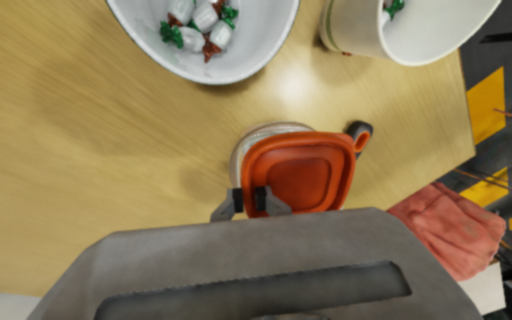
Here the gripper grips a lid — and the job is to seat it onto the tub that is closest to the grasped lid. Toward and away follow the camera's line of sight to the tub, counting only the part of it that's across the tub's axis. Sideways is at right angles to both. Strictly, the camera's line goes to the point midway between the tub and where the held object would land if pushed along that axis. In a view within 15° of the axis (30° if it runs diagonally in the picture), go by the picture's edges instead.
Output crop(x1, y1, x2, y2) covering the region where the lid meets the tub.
crop(190, 70, 400, 280)
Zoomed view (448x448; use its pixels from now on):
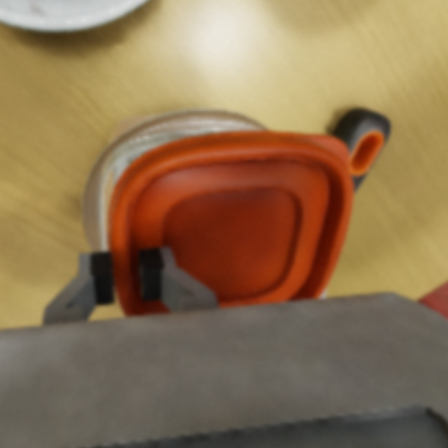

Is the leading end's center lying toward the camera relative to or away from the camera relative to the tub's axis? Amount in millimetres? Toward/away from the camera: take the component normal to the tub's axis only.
5.2 mm toward

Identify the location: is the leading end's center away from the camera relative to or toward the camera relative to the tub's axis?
Toward

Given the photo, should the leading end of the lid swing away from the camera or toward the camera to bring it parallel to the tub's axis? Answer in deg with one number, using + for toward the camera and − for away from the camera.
4

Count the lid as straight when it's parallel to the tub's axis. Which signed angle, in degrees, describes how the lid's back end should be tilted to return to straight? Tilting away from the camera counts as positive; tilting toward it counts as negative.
+4°

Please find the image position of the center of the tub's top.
(194, 225)

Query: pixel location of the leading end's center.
(228, 238)

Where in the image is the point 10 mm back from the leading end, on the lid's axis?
(235, 250)

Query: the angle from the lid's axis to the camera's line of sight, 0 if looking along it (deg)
41

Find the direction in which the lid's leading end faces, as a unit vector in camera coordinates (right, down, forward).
[-0.11, -0.48, 0.87]

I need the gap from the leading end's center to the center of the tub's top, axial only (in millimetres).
25.6

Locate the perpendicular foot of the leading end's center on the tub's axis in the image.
(208, 255)

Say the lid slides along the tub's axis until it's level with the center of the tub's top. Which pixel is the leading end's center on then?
(211, 209)
